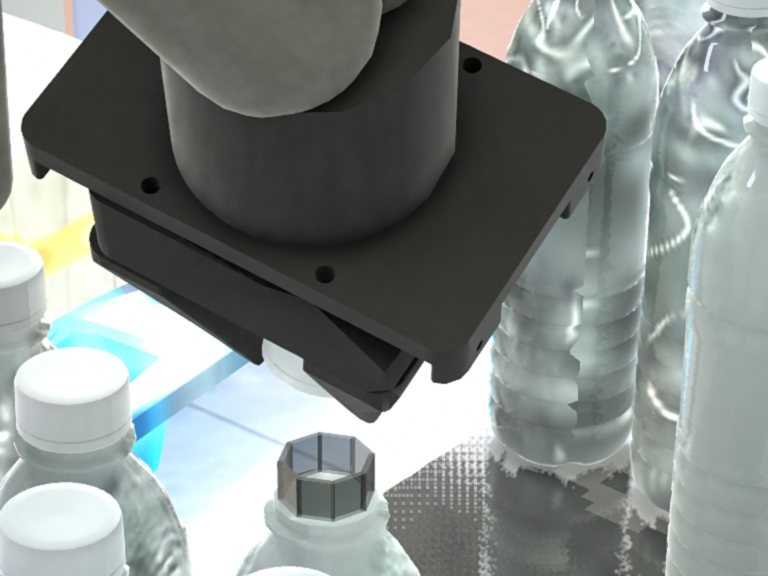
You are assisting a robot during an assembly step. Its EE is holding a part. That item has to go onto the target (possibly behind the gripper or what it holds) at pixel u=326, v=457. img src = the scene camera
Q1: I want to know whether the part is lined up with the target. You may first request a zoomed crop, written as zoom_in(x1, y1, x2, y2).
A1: zoom_in(220, 250, 500, 530)
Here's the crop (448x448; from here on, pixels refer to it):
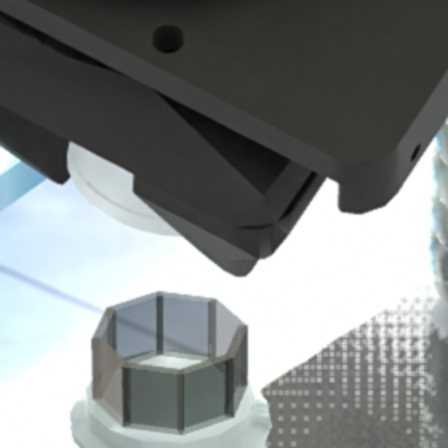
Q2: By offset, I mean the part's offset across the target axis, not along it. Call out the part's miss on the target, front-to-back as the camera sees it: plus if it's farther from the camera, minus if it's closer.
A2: -1.4 mm
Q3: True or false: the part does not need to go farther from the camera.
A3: False
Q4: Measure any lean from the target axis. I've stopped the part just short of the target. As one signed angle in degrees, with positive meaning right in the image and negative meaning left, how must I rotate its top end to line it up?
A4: -9.5°
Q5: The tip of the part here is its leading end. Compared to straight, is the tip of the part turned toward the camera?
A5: No
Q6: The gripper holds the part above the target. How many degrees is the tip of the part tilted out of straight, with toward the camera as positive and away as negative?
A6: -9.1°
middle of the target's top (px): x=170, y=331
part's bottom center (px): x=164, y=174
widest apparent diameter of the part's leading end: 198 px
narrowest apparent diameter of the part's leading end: 124 px
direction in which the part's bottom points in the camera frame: [-0.18, 0.78, 0.60]
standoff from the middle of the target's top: 27.7 mm
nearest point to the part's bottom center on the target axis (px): x=170, y=168
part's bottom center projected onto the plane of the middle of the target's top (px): x=164, y=337
